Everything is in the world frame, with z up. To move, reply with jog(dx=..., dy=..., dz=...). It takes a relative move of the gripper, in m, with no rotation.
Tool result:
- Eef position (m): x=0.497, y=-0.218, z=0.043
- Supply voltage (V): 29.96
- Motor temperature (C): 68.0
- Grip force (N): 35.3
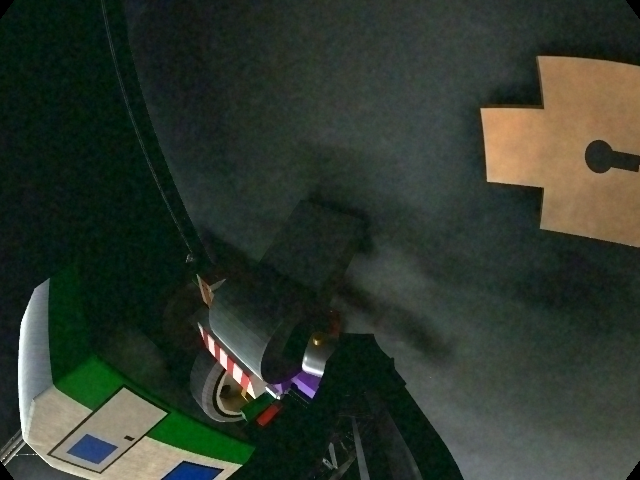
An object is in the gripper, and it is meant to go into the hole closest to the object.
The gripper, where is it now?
x=0.497, y=-0.218, z=0.043
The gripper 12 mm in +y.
jog(dx=0.000, dy=0.012, dz=0.000)
